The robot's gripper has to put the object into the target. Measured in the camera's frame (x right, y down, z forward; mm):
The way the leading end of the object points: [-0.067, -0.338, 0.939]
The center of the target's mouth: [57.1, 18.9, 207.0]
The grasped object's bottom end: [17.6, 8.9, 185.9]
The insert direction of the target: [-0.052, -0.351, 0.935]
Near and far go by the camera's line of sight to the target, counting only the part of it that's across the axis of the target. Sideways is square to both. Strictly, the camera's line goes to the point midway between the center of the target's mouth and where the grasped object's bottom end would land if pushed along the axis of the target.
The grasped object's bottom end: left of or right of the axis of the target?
left
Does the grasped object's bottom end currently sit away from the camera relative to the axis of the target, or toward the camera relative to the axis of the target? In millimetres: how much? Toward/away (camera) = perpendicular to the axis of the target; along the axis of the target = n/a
toward, 34.6 mm
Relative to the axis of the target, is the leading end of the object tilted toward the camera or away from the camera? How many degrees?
0 degrees
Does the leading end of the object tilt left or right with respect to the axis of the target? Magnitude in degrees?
left, 1 degree
